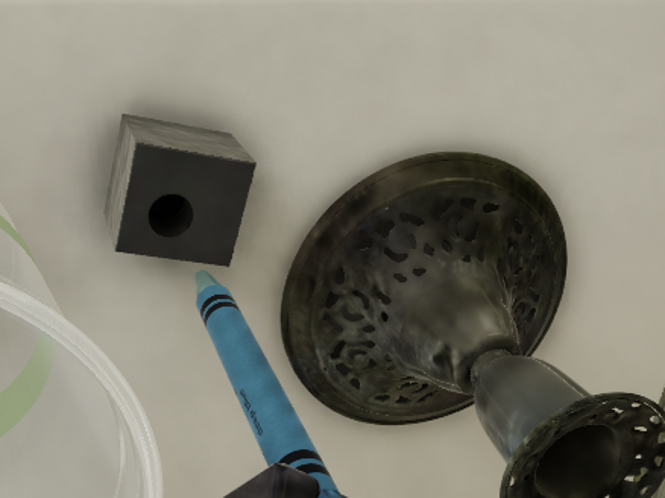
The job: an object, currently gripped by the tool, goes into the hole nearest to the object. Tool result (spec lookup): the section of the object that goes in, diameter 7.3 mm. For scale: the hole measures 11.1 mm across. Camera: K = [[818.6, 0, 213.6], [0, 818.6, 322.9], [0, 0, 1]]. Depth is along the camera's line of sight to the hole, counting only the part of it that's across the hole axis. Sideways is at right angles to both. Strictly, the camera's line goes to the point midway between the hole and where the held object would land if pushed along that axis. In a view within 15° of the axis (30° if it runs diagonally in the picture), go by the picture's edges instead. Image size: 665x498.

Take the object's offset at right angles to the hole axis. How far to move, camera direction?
6.7 mm toward the camera.
